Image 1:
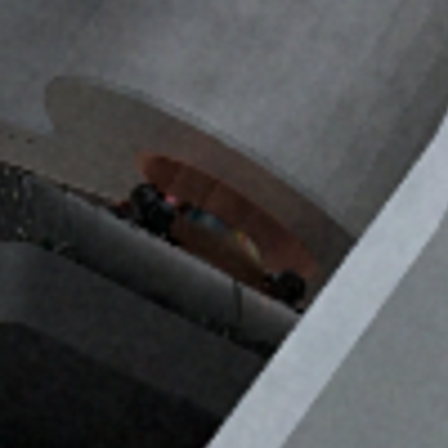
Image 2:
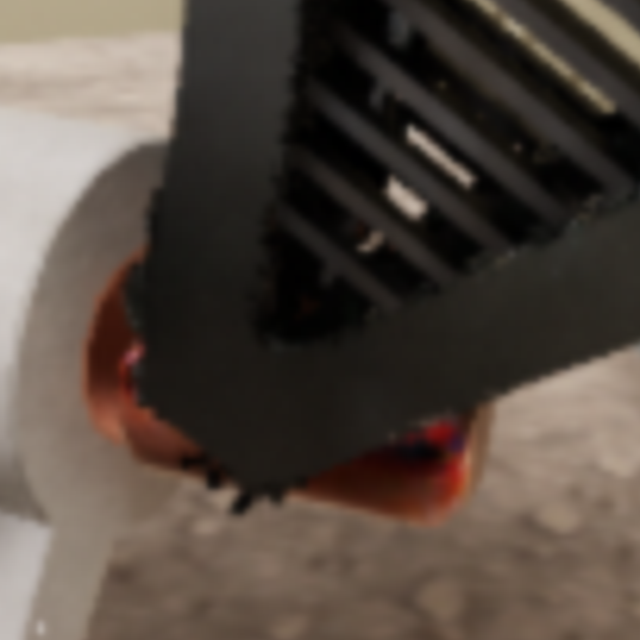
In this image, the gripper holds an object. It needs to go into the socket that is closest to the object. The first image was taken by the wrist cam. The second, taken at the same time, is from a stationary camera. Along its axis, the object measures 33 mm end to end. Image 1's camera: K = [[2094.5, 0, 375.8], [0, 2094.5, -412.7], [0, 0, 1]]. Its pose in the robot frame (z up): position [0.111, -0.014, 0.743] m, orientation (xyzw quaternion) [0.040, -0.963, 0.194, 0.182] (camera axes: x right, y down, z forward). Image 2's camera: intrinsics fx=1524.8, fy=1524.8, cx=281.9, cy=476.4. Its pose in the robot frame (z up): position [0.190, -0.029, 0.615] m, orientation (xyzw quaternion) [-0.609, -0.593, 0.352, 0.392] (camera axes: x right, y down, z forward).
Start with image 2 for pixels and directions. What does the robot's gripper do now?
Tilt the object's tail end 3° down in the image and 8° towards the camera, pivoting on its leading end. Move the object 4 mm up in the image. Then push it straight in.
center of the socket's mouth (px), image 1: x=227, y=217
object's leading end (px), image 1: x=198, y=221
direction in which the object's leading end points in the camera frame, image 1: [0.38, -0.79, 0.48]
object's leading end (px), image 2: x=142, y=385
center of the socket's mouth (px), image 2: x=141, y=345
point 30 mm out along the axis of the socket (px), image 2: x=429, y=417
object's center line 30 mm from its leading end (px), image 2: x=445, y=447
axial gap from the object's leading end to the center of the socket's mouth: 1 mm
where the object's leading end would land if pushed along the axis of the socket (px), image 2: x=134, y=383
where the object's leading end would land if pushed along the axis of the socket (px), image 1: x=203, y=212
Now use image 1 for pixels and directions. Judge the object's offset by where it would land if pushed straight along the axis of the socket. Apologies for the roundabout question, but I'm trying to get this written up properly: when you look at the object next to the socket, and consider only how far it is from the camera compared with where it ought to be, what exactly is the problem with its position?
It's too far from the camera
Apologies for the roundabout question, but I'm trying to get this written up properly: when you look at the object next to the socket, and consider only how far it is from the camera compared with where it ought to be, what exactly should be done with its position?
Move it closer to the camera
